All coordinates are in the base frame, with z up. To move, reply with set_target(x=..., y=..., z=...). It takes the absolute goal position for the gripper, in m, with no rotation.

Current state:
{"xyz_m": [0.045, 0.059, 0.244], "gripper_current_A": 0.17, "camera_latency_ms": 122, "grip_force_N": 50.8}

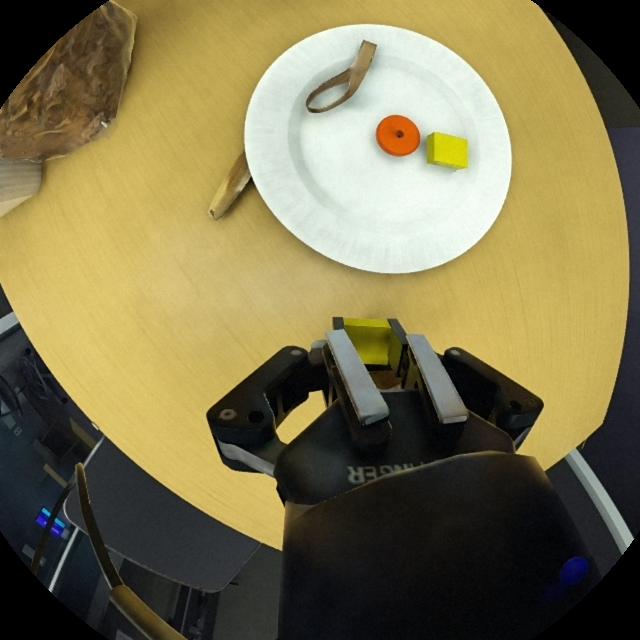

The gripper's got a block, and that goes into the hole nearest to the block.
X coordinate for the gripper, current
0.045 m
